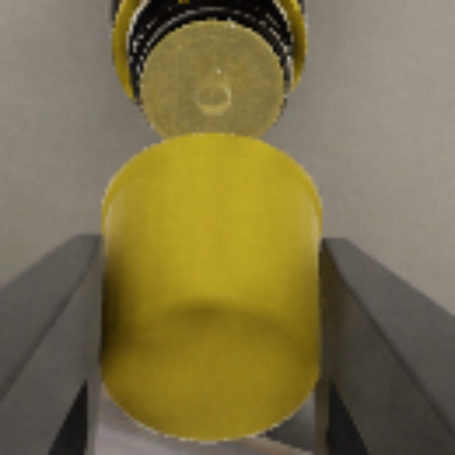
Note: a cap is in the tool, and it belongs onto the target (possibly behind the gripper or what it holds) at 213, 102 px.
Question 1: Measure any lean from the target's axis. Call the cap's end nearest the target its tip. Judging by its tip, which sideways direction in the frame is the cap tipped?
Right

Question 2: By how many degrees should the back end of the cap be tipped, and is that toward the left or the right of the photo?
2.5°, toward the right.

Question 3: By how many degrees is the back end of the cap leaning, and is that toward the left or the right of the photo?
2.5°, toward the left.

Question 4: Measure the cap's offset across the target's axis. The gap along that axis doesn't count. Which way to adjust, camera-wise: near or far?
Near.

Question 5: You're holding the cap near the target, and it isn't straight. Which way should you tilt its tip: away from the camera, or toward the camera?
away

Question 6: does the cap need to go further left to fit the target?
no
